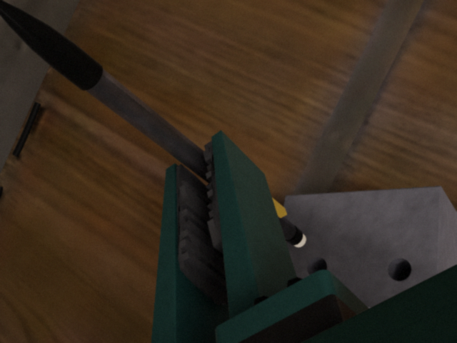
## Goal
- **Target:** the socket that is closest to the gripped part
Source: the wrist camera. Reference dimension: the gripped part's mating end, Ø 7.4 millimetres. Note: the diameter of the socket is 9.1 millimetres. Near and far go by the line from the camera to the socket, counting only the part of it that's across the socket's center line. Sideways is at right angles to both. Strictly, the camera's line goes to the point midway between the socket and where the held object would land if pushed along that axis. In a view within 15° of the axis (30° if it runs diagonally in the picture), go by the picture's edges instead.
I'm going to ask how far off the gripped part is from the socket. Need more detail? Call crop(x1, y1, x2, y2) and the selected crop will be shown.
crop(260, 210, 360, 310)
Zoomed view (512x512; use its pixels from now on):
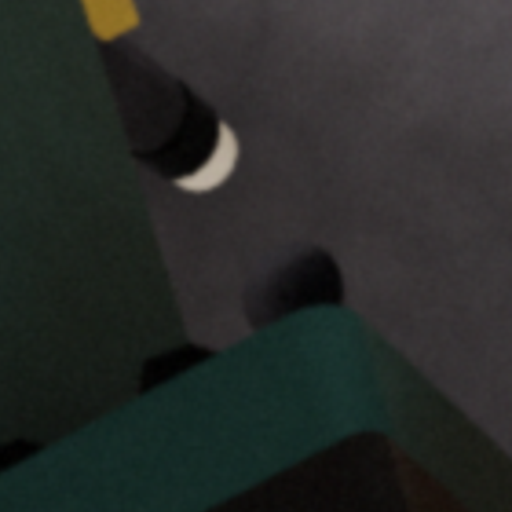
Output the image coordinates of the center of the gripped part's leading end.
(206, 158)
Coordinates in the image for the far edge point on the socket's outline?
(254, 265)
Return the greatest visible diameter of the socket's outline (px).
109
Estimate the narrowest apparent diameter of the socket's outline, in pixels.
96
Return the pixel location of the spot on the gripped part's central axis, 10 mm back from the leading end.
(150, 114)
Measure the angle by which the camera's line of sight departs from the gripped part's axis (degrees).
34
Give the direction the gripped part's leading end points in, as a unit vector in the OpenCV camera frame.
[0.55, 0.45, 0.71]
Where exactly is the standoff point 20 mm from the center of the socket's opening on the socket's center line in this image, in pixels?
(184, 216)
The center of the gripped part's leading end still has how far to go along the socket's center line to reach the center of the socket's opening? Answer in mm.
10.0 mm
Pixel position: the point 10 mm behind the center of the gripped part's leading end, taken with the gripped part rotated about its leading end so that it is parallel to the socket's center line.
(151, 116)
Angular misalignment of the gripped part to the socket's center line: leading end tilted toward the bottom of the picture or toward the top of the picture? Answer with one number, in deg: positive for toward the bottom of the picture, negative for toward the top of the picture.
1
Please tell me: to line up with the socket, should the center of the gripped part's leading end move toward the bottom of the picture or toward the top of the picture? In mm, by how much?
4.8 mm down
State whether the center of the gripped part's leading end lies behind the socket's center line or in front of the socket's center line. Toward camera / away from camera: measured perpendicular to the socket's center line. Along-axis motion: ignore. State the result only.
Behind
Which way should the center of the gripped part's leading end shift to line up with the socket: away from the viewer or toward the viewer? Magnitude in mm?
8.0 mm toward
